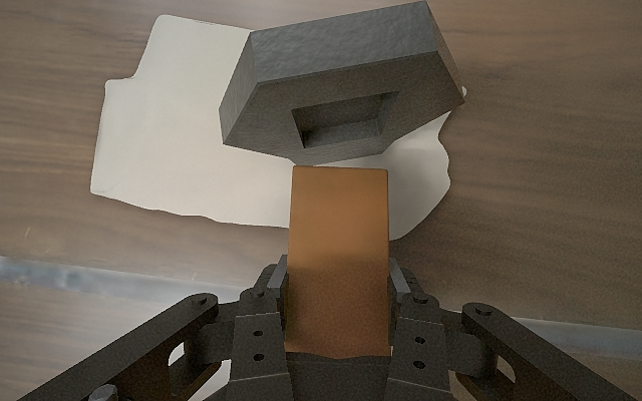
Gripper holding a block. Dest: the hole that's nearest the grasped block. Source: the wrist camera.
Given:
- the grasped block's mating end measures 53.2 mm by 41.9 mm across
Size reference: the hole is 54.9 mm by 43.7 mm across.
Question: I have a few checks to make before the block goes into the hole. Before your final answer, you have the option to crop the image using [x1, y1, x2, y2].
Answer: [180, 40, 540, 400]
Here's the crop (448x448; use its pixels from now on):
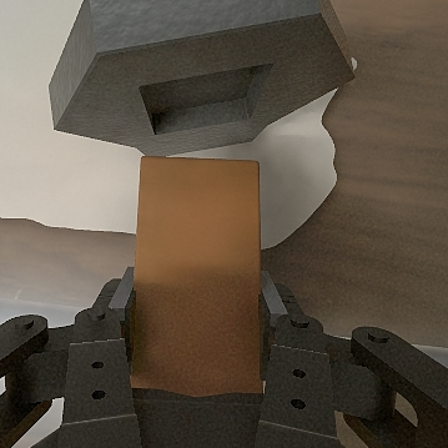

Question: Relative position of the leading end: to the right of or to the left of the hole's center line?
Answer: Left

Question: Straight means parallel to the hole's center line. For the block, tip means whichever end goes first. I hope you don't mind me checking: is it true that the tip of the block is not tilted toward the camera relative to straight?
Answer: Yes

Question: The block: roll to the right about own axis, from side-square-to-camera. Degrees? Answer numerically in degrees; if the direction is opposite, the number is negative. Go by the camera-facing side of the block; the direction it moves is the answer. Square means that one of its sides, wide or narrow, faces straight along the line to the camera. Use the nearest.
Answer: 0

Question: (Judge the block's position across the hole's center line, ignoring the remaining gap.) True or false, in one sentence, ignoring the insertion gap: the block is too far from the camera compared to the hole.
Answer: True, it is too far from the camera.

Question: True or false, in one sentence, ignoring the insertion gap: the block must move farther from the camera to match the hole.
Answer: False, it must not move farther from the camera.

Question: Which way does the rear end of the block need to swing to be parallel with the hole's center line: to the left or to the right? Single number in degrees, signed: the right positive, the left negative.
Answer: 12

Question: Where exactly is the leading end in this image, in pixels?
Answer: (198, 178)

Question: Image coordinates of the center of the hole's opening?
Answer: (203, 105)

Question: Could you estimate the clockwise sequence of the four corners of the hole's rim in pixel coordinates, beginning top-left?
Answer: (138, 86), (274, 62), (250, 118), (154, 135)

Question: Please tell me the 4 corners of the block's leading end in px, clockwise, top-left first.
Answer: (140, 153), (260, 158), (242, 196), (154, 192)

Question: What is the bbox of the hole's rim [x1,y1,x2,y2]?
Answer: [138, 62, 274, 135]

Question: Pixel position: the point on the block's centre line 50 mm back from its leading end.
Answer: (192, 303)

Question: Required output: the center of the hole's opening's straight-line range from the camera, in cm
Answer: 15.9 cm

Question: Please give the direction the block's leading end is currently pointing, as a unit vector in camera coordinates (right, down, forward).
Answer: [0.06, -0.97, 0.24]

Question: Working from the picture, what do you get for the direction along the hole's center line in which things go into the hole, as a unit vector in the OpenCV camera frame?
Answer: [-0.16, -0.98, 0.13]

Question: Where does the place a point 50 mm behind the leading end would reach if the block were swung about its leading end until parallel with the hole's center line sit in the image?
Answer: (220, 300)

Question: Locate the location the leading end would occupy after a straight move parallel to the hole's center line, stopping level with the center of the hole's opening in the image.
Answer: (188, 120)
